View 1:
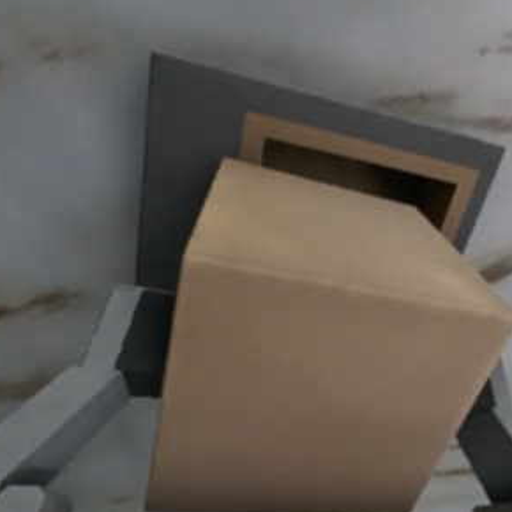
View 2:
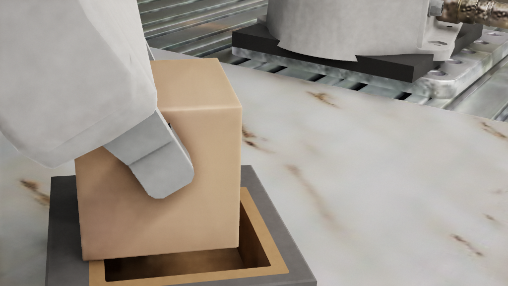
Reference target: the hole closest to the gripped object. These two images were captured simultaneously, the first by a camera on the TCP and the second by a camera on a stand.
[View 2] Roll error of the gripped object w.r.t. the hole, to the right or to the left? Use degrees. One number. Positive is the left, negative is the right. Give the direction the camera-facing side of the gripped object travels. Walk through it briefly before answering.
Across its leading end, its midline runs from [84, 221] to [227, 210]
Matched to the hole, that would run from [84, 223] to [226, 209]
So it's rolled about 2° to the left
=> 2

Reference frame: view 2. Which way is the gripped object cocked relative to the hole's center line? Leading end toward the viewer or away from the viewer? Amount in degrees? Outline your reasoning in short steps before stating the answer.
If it were straight, the gripped object would be seen about 62° from end-on
It's seen about 60° from end-on
Its back end leans 62 - 60 = 2° toward the viewer, so its leading end points away from the viewer
=> 2° away

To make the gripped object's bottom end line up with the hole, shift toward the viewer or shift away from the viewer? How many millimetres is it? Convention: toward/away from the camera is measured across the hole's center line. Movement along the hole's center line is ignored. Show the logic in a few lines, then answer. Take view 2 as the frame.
View 2: leading end at [157, 216], hole at [179, 232]
View 1: leading end at [301, 268], hole at [341, 252]
Let g be the gap along the axis, d the offset away from view 2's camera, and s the offset to the right in view 2
s ≈ -9.1 mm
In view 2 it looks 6.8 mm out along the axis: 0.87 g + 0.5 d + 0.01 s = 6.8
In view 1 it looks 1.0 mm out along the axis: 0.44 g - 0.55 d - 0.71 s = 1.0
Solving: g = 1.5 mm, d = 11.1 mm
=> 11.1 mm toward

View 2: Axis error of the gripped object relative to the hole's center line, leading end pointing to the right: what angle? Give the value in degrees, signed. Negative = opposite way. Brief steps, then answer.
Leading end at [157, 216]
10 mm back along its center line: [156, 195]
If it were straight, that would be at [157, 195]
The difference has a component of 0.6 px to the left
At about 2.42 px/mm, that's 0.6 / 2.42 = 0.2 mm
Its back end leans asin(0.2 / 10) = 1° that way, so its leading end points to the right
=> 1
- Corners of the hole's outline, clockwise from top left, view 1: [263, 136], [458, 183], [400, 338], [231, 316]
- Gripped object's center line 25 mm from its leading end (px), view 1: [306, 313]
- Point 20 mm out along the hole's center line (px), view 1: [351, 281]
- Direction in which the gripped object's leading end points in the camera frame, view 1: [-0.16, -0.42, 0.89]
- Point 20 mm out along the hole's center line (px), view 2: [179, 188]
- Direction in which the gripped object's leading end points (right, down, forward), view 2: [-0.02, 0.91, 0.40]
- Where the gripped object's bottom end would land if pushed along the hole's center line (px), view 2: [157, 219]
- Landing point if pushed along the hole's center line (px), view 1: [301, 266]

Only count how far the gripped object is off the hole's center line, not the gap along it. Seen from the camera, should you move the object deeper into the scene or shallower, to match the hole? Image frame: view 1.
Shallower

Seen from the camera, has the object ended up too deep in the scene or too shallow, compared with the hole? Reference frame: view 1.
Too deep
